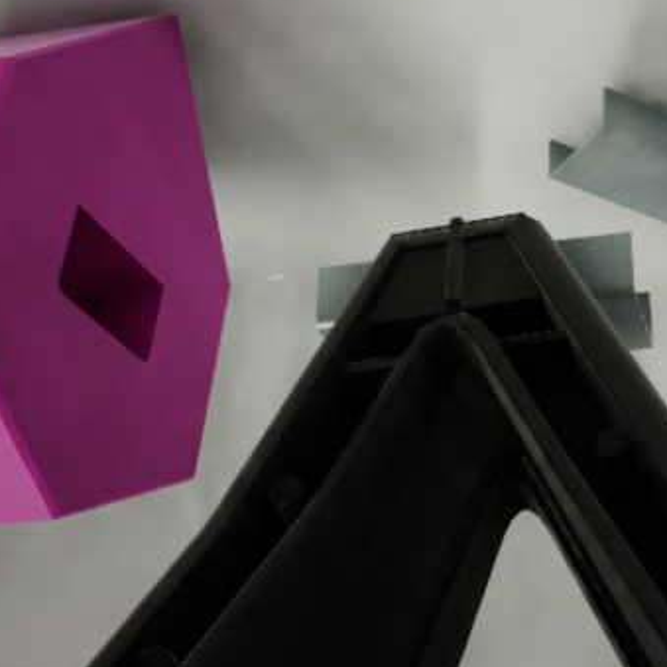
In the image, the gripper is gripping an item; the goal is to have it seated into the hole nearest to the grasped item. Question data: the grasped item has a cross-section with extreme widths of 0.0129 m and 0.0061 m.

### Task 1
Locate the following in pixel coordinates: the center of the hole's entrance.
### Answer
[113, 287]
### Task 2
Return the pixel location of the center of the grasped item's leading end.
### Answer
[341, 326]
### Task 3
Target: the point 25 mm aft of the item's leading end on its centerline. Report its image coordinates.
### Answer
[601, 297]
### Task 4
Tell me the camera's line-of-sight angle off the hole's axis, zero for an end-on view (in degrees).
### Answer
58°
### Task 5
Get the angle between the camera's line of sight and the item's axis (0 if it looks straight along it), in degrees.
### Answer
71°
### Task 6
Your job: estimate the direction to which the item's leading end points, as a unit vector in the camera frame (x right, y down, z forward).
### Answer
[-0.99, 0.11, 0.12]
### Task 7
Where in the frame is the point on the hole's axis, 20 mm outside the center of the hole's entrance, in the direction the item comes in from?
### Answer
[298, 269]
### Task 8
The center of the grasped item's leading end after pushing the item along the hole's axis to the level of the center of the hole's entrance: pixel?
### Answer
[106, 347]
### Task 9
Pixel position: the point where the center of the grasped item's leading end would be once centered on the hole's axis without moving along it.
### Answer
[345, 264]
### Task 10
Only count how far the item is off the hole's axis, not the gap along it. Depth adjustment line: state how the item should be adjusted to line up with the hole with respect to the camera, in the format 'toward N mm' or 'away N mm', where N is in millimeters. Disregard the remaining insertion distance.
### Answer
away 2.4 mm
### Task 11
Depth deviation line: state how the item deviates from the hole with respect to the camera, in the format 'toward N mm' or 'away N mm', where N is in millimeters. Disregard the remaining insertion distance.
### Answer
toward 2.4 mm
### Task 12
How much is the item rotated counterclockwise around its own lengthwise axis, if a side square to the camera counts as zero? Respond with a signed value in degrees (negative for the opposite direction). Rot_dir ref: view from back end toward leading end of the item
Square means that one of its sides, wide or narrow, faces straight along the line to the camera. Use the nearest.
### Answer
-26
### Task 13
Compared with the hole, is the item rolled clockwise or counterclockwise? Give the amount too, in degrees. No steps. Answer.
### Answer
Counterclockwise, 5°
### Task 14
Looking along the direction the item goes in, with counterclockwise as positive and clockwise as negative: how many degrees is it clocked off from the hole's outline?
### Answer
5°
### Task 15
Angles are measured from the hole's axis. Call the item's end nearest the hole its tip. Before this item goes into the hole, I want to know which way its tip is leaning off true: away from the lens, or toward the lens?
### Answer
Toward the lens
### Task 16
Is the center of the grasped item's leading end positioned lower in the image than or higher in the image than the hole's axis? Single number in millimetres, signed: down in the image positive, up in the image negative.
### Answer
5.9
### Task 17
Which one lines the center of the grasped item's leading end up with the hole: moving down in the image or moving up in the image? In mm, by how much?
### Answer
Up, 5.9 mm
